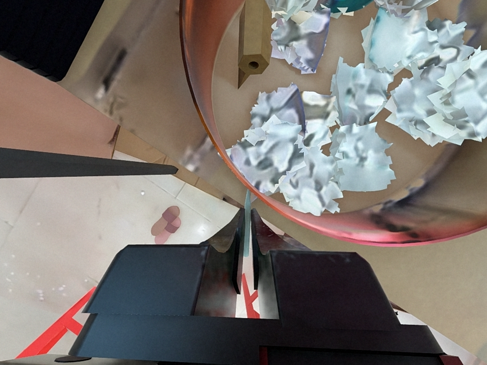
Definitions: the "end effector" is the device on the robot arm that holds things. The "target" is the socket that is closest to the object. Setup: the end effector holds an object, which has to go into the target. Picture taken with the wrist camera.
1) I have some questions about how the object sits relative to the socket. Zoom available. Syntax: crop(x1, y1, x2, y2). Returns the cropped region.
crop(160, 30, 430, 300)
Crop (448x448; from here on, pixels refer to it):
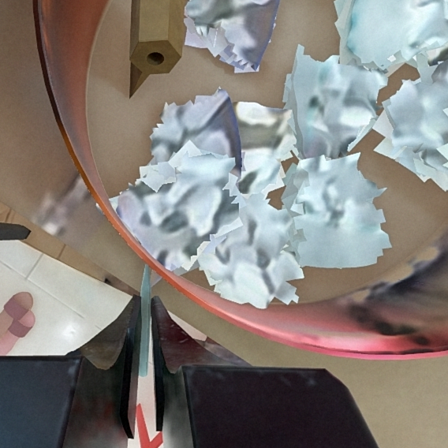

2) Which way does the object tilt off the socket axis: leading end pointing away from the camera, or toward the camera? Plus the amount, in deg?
Toward, 15°

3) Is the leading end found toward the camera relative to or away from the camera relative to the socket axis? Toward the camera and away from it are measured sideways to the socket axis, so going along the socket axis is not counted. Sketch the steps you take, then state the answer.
Leading end at (147, 264), socket at (155, 59)
Gap along the axis ≈ 109.1 mm
Pushed straight in, it lands at (155, 62)
Its miss has a component of 3.5 px away from the camera
Scale that way ≈ 1.37 px/mm
Offset = 3.5 / 1.37 = 2.6 mm
So: Away
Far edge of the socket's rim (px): (154, 65)
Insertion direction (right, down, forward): [0.04, -1.00, -0.07]
